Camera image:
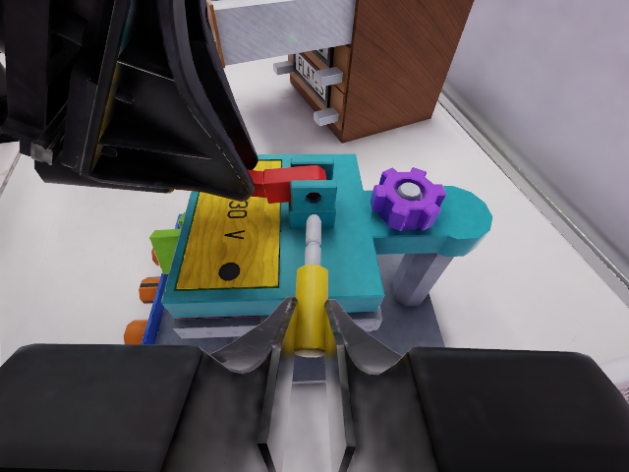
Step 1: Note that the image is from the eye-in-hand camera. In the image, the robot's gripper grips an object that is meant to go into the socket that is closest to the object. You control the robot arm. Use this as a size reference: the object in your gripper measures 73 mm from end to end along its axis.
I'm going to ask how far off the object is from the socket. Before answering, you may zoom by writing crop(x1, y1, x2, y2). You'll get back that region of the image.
crop(260, 140, 390, 270)
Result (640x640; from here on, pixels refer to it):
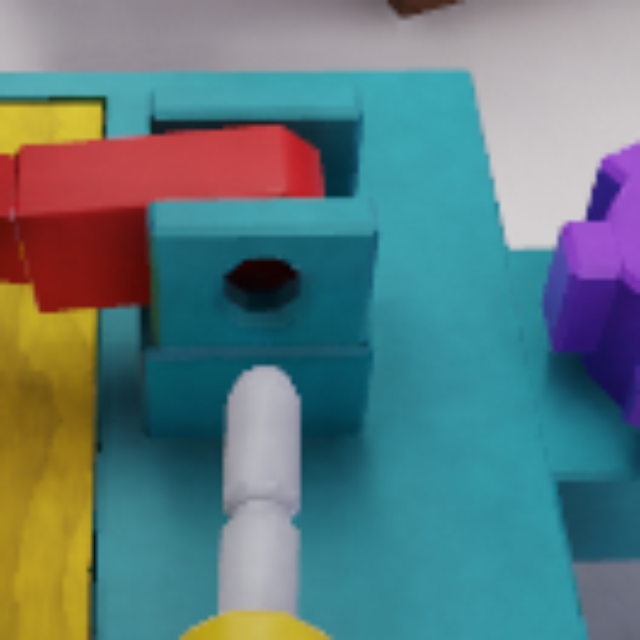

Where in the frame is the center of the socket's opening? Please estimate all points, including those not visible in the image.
[263, 292]

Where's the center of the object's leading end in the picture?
[264, 378]

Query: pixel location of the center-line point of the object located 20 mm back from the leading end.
[260, 528]

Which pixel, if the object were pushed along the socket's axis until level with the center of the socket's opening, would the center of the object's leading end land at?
[258, 247]

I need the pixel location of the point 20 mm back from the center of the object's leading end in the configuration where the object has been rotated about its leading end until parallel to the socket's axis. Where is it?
[270, 522]

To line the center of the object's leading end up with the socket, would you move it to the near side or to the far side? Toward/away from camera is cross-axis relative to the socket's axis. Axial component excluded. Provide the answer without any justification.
Far side

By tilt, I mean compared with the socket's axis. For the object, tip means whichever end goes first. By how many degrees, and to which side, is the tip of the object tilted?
3° to the right

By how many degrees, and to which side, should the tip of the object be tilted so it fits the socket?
3° to the left
